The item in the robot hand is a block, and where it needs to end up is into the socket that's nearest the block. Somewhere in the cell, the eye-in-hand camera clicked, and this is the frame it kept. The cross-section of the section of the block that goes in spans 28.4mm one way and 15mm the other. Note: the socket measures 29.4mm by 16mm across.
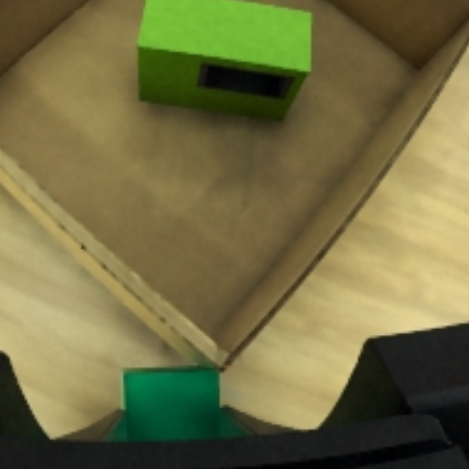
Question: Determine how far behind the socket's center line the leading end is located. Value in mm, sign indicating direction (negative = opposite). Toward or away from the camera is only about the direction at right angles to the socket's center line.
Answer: -7.6
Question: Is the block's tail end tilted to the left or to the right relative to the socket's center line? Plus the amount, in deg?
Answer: 9.4° right
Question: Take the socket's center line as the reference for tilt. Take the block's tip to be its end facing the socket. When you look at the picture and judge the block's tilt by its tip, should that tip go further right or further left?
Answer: The tip should go further right.
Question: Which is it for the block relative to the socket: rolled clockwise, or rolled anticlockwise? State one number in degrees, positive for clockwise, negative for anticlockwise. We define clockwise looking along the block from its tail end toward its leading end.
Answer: 6.3
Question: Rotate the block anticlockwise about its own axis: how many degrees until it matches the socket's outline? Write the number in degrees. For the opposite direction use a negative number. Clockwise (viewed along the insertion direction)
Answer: 6.3
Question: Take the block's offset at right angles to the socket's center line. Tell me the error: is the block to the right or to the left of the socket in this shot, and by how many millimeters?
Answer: To the left, 13.4 millimeters
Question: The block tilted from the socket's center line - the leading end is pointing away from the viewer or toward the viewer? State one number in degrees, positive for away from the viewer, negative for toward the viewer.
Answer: -4.4
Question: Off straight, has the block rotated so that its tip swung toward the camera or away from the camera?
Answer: Toward the camera
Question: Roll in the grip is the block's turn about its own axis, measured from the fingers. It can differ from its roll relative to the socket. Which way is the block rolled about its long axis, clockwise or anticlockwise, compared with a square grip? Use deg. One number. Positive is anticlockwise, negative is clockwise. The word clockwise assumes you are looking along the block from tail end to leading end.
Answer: -7.2
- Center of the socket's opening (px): (244, 81)
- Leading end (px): (168, 369)
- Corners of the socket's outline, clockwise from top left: (208, 65), (287, 77), (278, 97), (204, 85)
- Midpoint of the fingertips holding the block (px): (168, 419)
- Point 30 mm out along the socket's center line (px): (237, 156)
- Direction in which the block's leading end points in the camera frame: [-0.03, -0.95, 0.32]
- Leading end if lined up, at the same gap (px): (211, 373)
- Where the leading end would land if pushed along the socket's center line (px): (209, 67)
